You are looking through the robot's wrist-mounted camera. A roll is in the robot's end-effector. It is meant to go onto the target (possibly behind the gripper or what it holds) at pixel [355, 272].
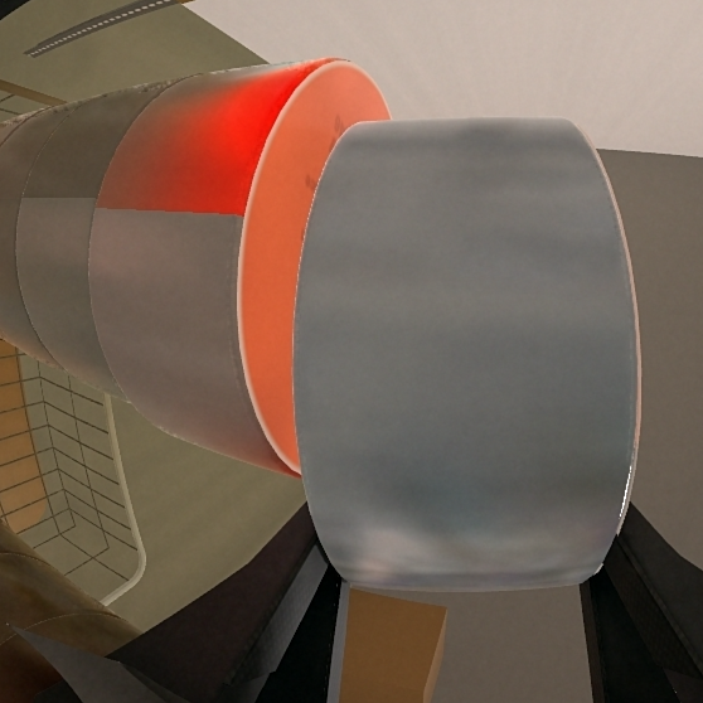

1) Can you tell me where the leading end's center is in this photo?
(375, 354)

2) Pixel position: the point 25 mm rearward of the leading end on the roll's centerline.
(463, 354)

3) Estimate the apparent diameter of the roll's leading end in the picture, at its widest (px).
463

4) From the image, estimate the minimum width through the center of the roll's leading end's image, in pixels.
117

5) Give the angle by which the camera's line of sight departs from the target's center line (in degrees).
69

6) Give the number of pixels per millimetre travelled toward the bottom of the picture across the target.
3.2

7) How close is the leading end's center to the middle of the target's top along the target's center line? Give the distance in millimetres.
11.8 mm

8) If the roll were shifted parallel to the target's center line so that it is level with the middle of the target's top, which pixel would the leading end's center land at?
(336, 349)

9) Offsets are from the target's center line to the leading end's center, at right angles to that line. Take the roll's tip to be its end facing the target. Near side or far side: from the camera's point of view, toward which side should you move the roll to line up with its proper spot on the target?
Far side

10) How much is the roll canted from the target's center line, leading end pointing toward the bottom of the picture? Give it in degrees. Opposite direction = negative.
6

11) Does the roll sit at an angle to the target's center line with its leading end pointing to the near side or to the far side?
near side

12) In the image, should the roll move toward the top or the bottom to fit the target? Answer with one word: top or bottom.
top
